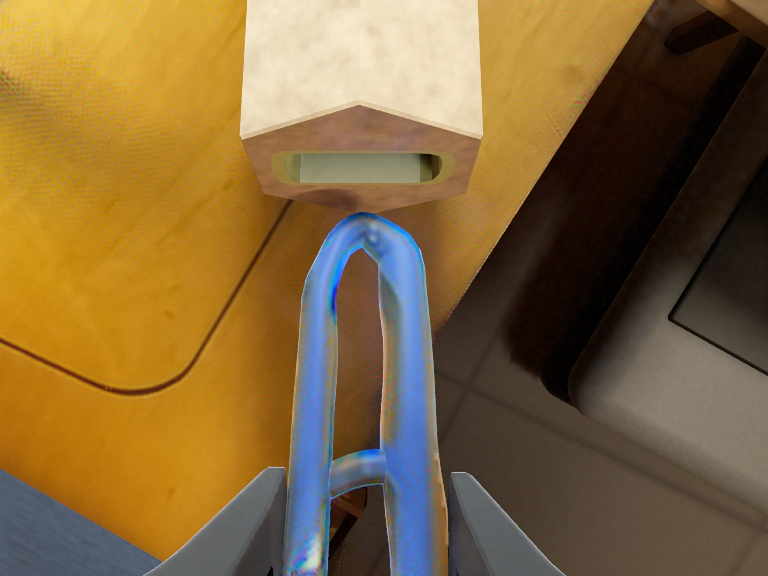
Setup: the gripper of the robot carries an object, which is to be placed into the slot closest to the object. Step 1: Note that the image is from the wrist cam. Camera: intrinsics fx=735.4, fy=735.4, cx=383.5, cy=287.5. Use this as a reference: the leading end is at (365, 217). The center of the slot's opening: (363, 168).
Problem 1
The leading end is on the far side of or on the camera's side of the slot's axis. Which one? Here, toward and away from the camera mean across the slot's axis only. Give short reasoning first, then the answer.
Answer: Leading end at (365, 217), slot at (363, 168)
Gap along the axis ≈ 8.1 mm
Pushed straight in, it lands at (365, 175)
Its miss has a component of 6.4 px away from the camera
Scale that way ≈ 2.34 px/mm
Offset = 6.4 / 2.34 = 2.7 mm
Answer: Far side
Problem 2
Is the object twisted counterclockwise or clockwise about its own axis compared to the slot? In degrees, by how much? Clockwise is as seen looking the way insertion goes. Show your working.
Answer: Across its leading end, its midline runs from (343, 216) to (387, 217)
Matched to the slot, that would run from (343, 217) to (387, 217)
So it's rolled about 1° clockwise
Answer: 1° clockwise
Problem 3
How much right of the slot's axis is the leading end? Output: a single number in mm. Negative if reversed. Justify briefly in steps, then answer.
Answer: Leading end at (365, 217), slot at (363, 168)
Gap along the axis ≈ 8.1 mm
Pushed straight in, it lands at (365, 175)
Its miss has a component of 2.3 px right
Scale that way ≈ 5.58 px/mm
Offset = 2.3 / 5.58 = 0.4 mm
Answer: +0.4
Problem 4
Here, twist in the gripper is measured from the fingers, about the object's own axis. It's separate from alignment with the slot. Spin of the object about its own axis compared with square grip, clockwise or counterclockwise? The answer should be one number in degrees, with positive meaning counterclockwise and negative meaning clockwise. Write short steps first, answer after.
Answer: Across its leading end, its midline runs from (343, 216) to (387, 217)
Square in the fingers, that would run from (343, 216) to (387, 217)
So it's rolled about 0°
Answer: 0
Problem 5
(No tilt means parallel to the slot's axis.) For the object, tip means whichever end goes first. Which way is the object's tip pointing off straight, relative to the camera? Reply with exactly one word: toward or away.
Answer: away
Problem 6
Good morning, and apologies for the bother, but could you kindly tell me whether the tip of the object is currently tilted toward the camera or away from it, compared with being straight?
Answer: Away
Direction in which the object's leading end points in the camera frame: [0.00, -0.94, 0.33]
